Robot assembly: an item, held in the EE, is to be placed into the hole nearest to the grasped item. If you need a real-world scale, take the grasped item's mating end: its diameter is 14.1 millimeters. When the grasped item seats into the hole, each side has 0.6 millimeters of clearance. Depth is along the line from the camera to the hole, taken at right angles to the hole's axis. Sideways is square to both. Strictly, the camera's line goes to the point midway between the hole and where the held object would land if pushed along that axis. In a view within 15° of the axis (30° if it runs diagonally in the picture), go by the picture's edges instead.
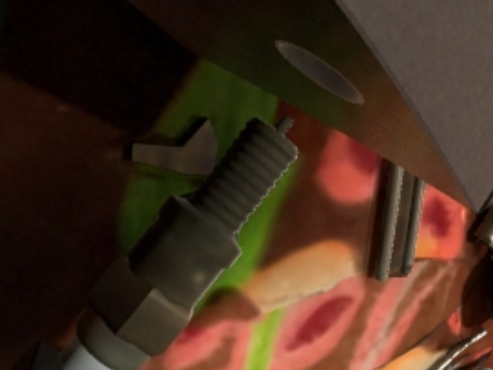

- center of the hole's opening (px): (319, 72)
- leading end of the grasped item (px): (288, 117)
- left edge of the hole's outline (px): (278, 45)
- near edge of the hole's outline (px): (325, 63)
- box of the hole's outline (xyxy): [278, 43, 359, 101]
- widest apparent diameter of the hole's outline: 98 px
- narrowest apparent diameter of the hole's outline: 20 px
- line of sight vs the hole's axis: 78 degrees

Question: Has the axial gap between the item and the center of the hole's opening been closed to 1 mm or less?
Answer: no
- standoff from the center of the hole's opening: 0.009 m
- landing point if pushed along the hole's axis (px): (321, 67)

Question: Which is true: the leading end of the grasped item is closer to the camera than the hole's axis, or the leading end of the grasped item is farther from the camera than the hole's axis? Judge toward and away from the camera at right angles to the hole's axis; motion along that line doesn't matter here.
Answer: closer

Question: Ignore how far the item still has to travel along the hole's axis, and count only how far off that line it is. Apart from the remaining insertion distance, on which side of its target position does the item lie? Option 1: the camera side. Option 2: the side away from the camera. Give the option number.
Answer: 1

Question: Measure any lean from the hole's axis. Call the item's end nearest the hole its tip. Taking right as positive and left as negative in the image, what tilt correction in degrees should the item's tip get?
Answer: -3°

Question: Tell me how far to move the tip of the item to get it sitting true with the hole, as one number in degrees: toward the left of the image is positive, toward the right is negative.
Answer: 3°
